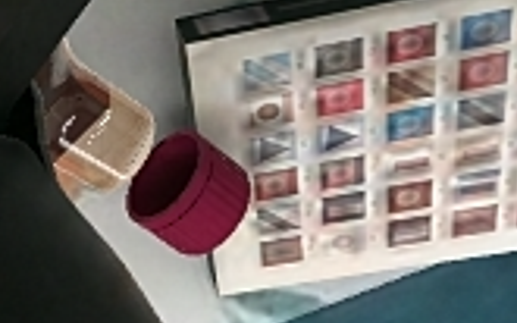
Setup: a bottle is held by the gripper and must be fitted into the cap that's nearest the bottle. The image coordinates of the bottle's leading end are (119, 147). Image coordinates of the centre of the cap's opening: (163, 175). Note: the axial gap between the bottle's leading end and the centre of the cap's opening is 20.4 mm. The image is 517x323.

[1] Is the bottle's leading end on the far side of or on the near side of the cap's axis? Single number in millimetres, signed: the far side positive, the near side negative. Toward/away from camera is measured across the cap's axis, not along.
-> -8.7
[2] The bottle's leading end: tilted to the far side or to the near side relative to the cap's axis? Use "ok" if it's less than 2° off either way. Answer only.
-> far side
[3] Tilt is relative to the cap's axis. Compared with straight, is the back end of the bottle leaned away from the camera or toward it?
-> Toward the camera
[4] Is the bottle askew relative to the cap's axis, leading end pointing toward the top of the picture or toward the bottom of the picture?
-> up
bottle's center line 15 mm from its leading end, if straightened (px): (76, 118)
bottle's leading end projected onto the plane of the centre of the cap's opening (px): (175, 186)
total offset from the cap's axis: 8.7 mm
